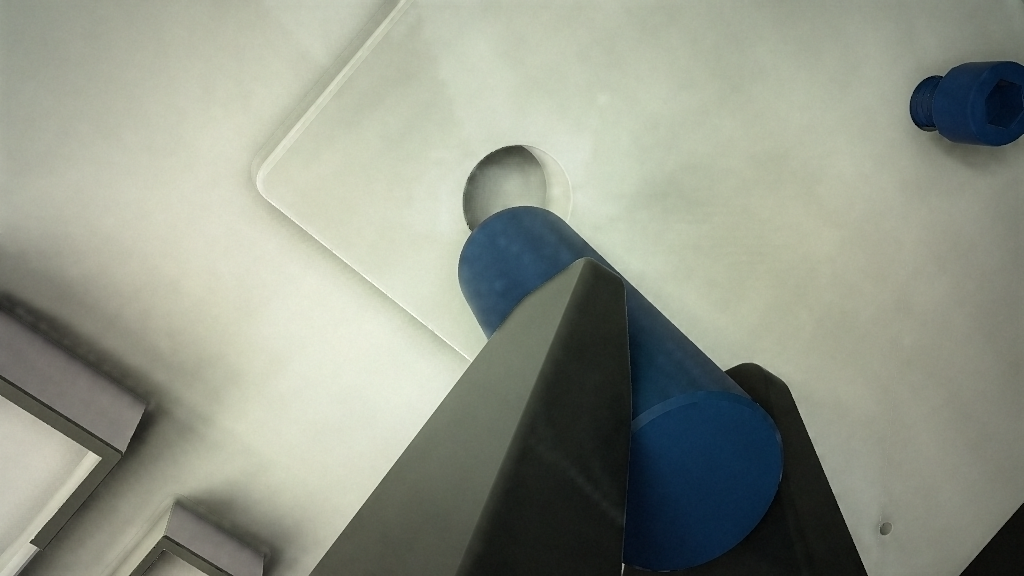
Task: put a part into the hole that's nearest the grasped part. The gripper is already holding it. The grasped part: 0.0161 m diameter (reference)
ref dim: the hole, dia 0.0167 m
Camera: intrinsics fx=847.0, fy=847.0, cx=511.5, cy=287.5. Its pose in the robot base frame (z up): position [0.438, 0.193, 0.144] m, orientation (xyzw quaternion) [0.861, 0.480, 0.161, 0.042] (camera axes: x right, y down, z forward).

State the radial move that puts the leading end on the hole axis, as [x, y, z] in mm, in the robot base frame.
[-1.8, 7.2, 0.0]

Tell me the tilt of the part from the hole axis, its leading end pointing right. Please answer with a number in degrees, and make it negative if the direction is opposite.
-1

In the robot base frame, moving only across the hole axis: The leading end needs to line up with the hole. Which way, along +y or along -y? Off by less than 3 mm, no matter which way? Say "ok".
+y

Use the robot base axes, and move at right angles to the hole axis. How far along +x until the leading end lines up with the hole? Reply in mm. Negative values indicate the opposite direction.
-1.8

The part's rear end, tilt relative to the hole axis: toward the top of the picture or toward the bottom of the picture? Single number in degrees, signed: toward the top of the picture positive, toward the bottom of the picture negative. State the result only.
-8

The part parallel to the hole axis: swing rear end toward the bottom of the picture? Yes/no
no

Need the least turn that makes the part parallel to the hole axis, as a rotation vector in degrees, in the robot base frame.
[-3, -8, 0]

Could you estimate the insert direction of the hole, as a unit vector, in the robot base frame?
[0.00, 0.00, -1.00]

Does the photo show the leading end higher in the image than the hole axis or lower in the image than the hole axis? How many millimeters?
lower, 5.2 mm

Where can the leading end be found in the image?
(519, 265)

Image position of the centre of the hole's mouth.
(518, 201)

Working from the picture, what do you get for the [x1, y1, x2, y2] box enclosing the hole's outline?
[463, 145, 571, 256]

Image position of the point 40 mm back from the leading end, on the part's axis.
(643, 426)

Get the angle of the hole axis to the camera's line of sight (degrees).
16°

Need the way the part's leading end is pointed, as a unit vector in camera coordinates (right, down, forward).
[-0.26, -0.37, 0.89]

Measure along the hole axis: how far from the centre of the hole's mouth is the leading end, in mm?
21.7 mm

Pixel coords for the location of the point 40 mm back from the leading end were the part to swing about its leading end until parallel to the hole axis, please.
(637, 363)

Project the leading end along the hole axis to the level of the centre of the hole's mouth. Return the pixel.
(484, 236)

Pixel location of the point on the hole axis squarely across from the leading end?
(559, 223)
